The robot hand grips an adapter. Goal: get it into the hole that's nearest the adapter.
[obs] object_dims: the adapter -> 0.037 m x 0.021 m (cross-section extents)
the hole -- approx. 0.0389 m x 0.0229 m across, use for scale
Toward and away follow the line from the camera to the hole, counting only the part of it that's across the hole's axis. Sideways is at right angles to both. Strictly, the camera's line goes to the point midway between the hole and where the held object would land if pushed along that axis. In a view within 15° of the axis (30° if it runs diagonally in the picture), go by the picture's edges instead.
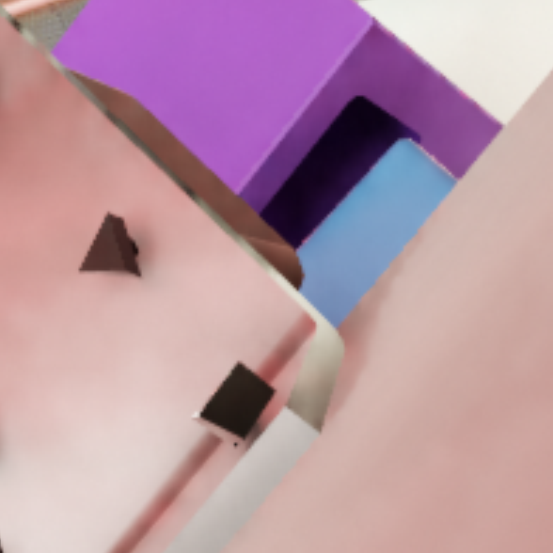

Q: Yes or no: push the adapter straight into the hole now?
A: No. Roll the adapter 7 degrees counterclockwise, as seen from its tail end. Then push it straight in.

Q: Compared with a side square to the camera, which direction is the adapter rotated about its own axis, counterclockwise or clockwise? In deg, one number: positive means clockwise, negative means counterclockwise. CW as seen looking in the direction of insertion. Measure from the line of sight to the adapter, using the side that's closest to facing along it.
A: -3

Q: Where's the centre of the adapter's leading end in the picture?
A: (333, 247)

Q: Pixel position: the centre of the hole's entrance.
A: (308, 221)

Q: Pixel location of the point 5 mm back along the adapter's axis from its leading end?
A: (355, 268)

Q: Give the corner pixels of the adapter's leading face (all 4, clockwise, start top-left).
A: (394, 130), (438, 179), (278, 352), (217, 322)

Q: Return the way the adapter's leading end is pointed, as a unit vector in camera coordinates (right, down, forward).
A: [-0.67, -0.63, 0.40]

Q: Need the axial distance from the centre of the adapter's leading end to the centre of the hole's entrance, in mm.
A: 5.8

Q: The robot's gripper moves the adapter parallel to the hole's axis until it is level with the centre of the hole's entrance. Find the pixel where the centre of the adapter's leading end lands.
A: (308, 222)

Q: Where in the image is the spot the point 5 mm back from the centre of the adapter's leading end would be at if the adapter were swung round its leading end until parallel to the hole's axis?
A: (355, 268)
